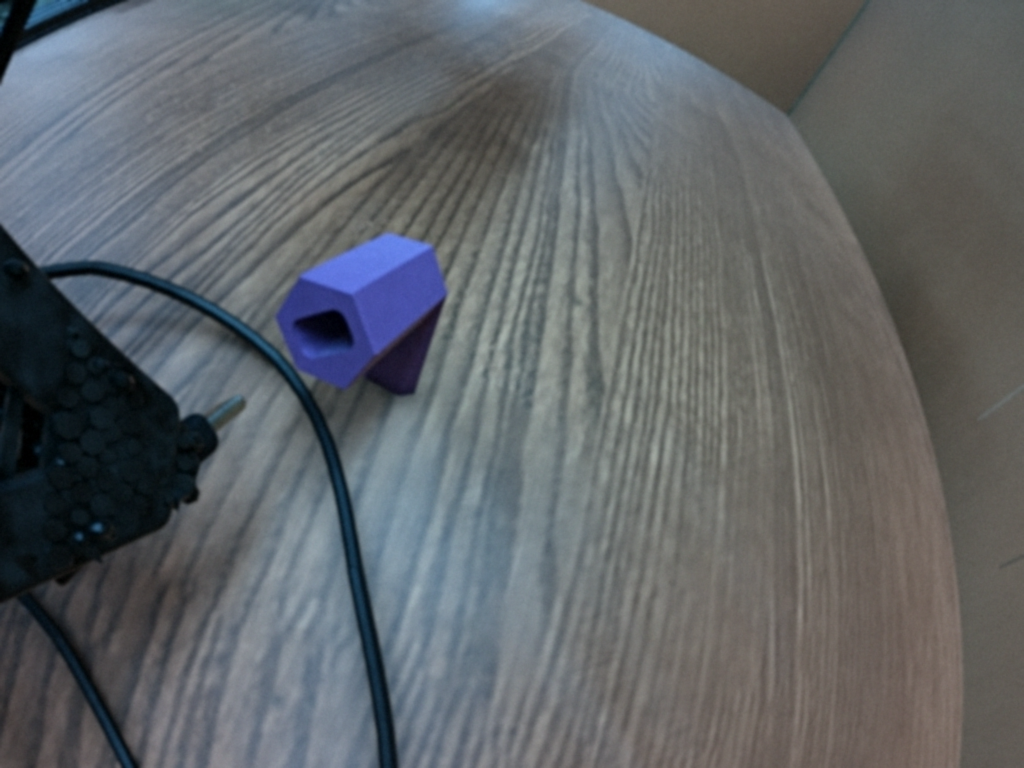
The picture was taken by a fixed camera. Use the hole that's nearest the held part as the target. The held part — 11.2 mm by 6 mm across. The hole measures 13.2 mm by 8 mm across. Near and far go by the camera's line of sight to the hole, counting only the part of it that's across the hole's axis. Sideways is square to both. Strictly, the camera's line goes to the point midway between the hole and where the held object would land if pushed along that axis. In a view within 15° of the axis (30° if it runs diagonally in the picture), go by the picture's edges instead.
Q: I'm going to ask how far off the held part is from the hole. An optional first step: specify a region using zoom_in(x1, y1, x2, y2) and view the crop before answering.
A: zoom_in(150, 230, 400, 480)
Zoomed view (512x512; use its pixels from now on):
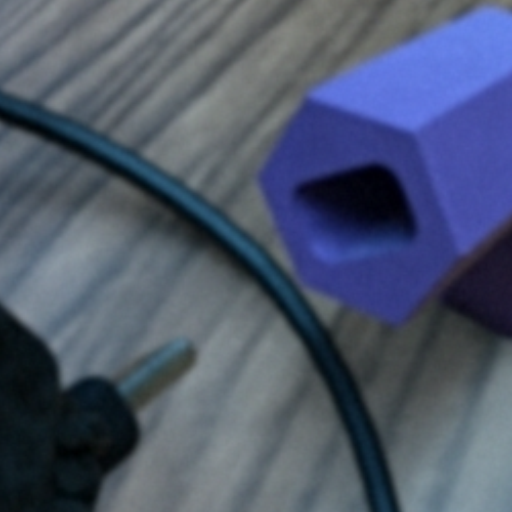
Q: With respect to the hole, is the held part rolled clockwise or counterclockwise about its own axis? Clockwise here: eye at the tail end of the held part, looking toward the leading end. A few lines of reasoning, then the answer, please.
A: Across its leading end, its midline runs from x=163, y=342 to x=181, y=370
Matched to the hole, that would run from x=165, y=341 to x=180, y=370
So it's rolled about 10° counterclockwise
Final answer: Counterclockwise
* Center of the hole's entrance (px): x=352, y=214
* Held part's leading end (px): x=172, y=356
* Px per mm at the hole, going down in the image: 11.3
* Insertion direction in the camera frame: [0.26, -0.47, 0.84]
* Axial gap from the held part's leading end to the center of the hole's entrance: 23.8 mm
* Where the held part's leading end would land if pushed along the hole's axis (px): x=354, y=219
